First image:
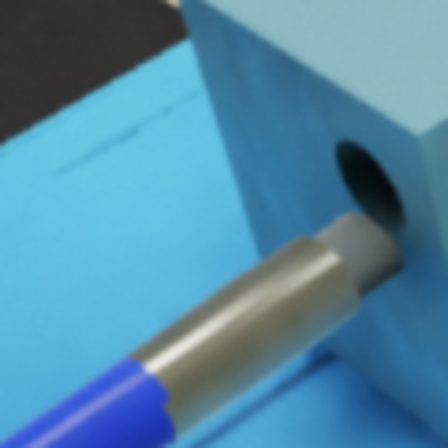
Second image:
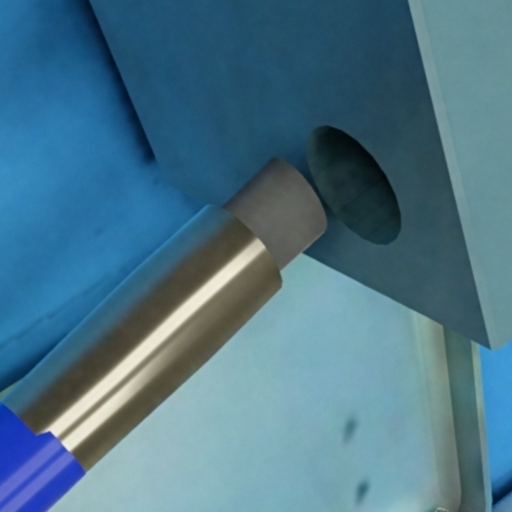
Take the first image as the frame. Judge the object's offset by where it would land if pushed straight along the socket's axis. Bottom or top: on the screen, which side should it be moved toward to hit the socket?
top
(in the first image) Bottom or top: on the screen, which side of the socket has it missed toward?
bottom
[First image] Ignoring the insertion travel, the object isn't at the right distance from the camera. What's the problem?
It's too far from the camera.
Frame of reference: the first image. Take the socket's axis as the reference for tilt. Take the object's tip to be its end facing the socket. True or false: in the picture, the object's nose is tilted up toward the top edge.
True
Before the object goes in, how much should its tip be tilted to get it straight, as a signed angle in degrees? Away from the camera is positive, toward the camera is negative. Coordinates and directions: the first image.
-6.3°
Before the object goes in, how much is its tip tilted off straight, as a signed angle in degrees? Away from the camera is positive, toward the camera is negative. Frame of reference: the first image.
+6.3°
